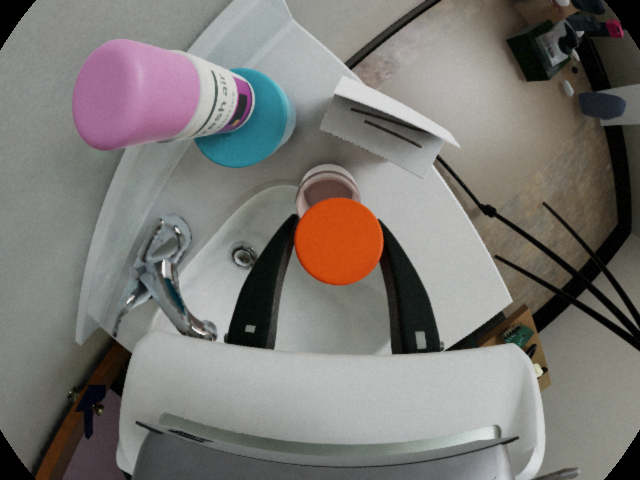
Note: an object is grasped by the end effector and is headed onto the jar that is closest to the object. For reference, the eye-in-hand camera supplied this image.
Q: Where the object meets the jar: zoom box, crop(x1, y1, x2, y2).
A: crop(250, 150, 410, 310)
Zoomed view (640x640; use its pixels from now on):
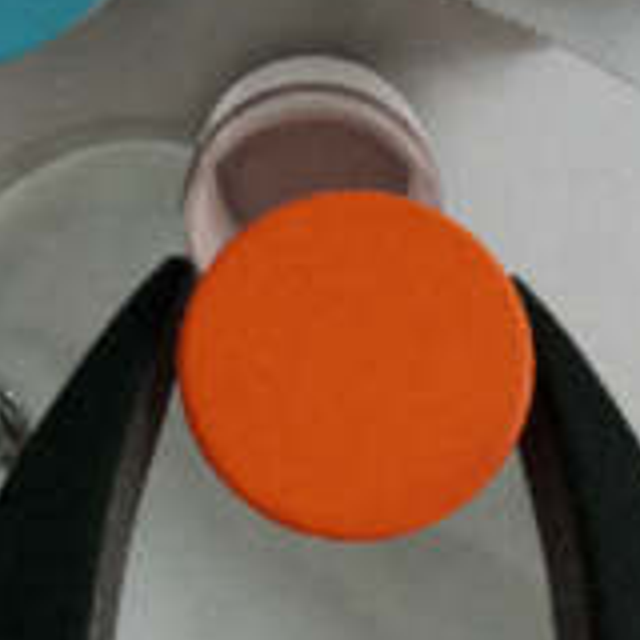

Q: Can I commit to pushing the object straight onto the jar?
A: No. Tilt the object's rear end 38° away from the viewer, pivoting on its leading end. Shift the object 7 mm to the left and 14 mm toward the viewer. Then push it straight on.
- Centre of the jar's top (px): (312, 235)
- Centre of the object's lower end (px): (353, 379)
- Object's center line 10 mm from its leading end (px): (355, 367)
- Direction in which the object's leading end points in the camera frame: [0.04, 0.21, 0.98]
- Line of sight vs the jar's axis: 19°
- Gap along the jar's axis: 35 mm
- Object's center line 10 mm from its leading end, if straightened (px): (354, 408)
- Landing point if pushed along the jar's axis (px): (347, 300)
